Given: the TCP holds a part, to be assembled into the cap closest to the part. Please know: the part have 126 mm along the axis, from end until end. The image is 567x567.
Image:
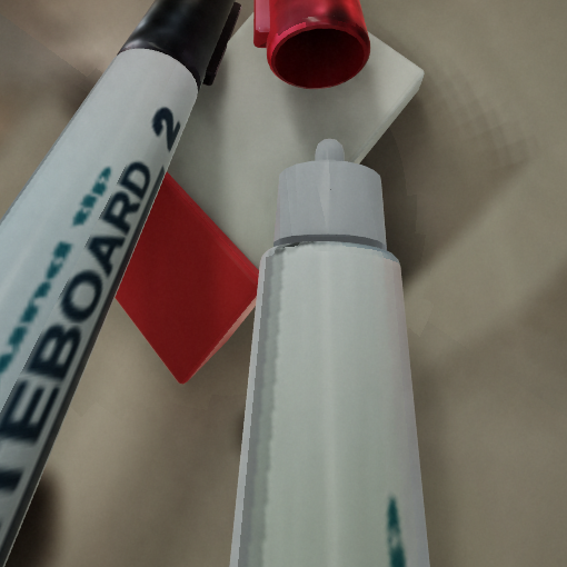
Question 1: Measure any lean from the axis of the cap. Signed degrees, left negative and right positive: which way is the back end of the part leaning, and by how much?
-7°

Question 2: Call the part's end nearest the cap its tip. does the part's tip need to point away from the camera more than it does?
yes

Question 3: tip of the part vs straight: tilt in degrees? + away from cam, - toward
-2°

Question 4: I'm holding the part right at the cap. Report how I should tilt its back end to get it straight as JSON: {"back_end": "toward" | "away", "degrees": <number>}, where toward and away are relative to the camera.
{"back_end": "toward", "degrees": 2}
